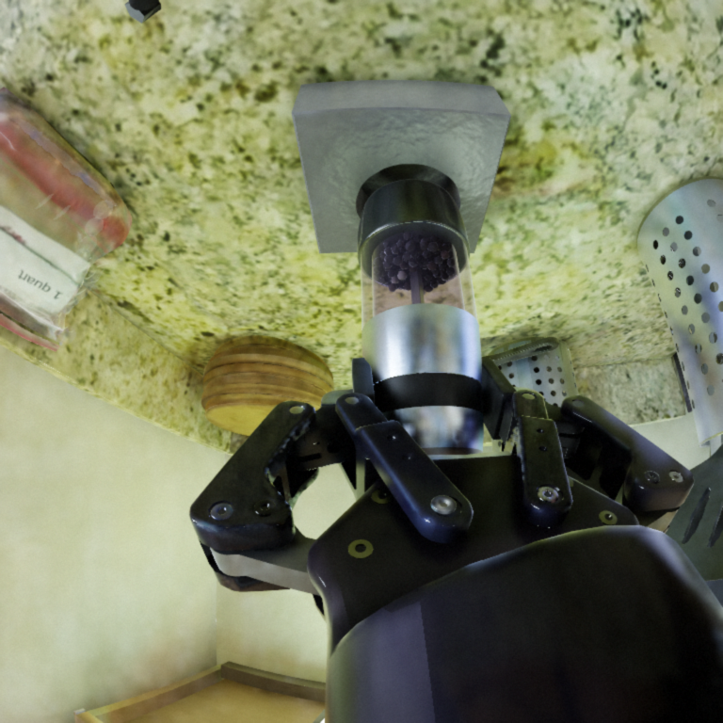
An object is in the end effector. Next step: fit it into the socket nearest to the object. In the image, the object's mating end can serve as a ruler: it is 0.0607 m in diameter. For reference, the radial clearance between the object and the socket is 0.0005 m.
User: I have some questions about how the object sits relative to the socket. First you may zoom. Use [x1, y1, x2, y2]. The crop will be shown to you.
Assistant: [200, 100, 620, 520]
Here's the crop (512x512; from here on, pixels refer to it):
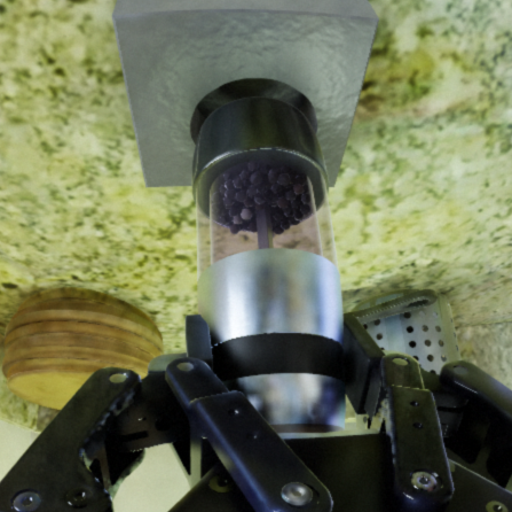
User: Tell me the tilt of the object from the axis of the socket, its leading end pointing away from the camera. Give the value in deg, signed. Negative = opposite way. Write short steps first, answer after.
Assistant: If it were straight, the object would be seen about 43° from end-on
It's seen about 45° from end-on
Its back end leans 45 - 43 = 2° away from the camera, so its leading end points towards the camera
Final answer: -2
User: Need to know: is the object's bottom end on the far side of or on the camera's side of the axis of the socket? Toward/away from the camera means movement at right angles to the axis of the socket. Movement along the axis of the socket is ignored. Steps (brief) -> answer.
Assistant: Leading end at (255, 137), socket at (254, 129)
Gap along the axis ≈ 3.1 mm
Pushed straight in, it lands at (255, 133)
Its miss has a component of 4.0 px away from the camera
Scale that way ≈ 1.51 px/mm
Offset = 4.0 / 1.51 = 2.6 mm
Final answer: Far side
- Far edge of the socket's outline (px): (258, 171)
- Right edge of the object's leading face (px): (311, 133)
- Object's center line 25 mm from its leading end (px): (259, 175)
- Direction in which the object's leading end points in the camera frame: [0.00, -0.92, 0.39]
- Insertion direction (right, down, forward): [0.01, -0.91, 0.42]
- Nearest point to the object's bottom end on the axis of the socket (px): (254, 133)
